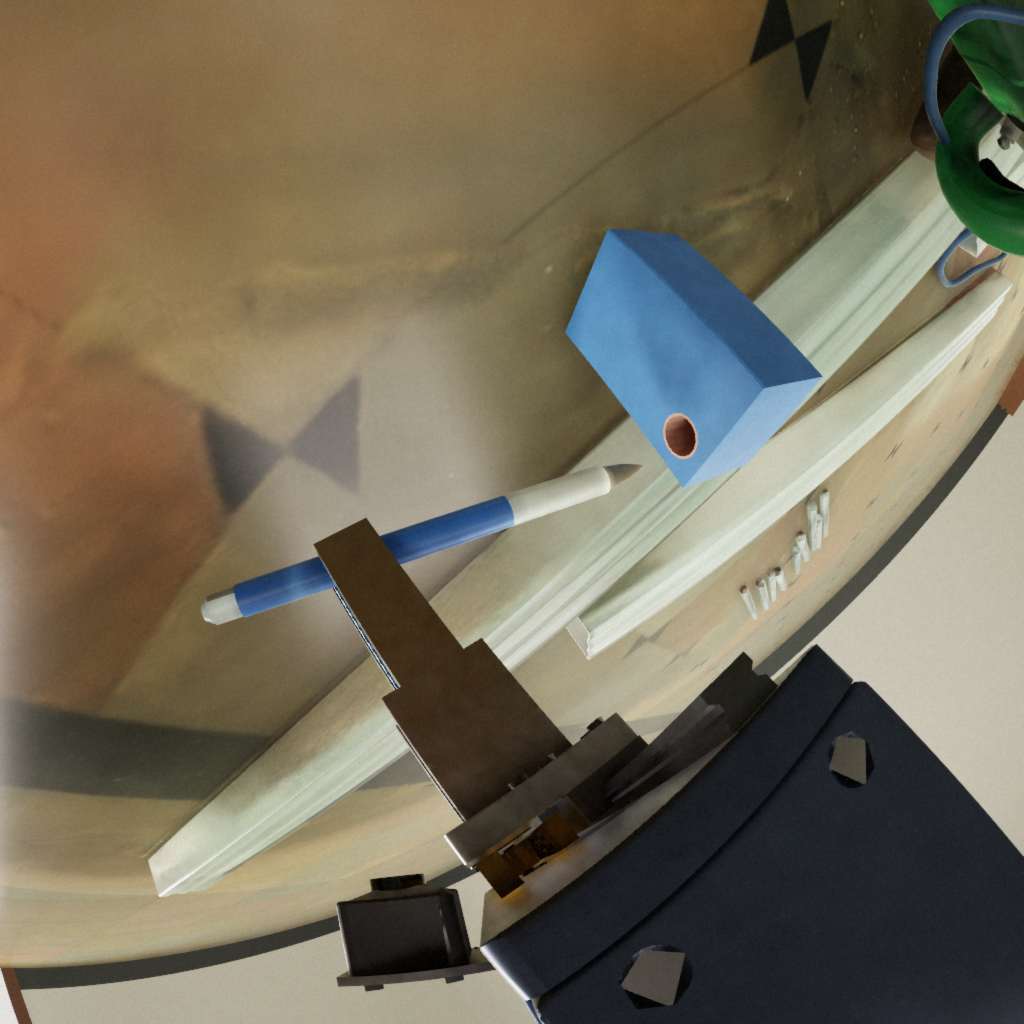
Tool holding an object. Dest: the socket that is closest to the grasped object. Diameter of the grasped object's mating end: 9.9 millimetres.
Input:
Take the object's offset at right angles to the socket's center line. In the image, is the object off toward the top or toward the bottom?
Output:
Bottom

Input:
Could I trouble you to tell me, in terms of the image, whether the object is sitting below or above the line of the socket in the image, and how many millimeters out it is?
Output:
Below, 6.5 mm

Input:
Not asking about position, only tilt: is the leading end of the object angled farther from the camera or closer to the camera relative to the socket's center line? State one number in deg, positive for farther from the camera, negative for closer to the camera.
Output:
-8

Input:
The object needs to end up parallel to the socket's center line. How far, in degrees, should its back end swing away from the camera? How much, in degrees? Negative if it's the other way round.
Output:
-8

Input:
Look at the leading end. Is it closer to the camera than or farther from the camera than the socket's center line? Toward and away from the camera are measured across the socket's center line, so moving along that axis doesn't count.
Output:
farther

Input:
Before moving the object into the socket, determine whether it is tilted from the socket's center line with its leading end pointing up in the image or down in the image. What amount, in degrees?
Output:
1° up

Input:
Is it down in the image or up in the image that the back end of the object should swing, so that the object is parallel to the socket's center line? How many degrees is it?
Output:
1° up
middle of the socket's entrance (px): (680, 436)
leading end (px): (641, 466)
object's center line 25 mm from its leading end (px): (581, 486)
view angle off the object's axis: 56°
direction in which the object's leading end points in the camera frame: [0.90, -0.30, 0.32]
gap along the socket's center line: 19.6 mm
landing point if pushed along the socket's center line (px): (679, 454)
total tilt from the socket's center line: 8°
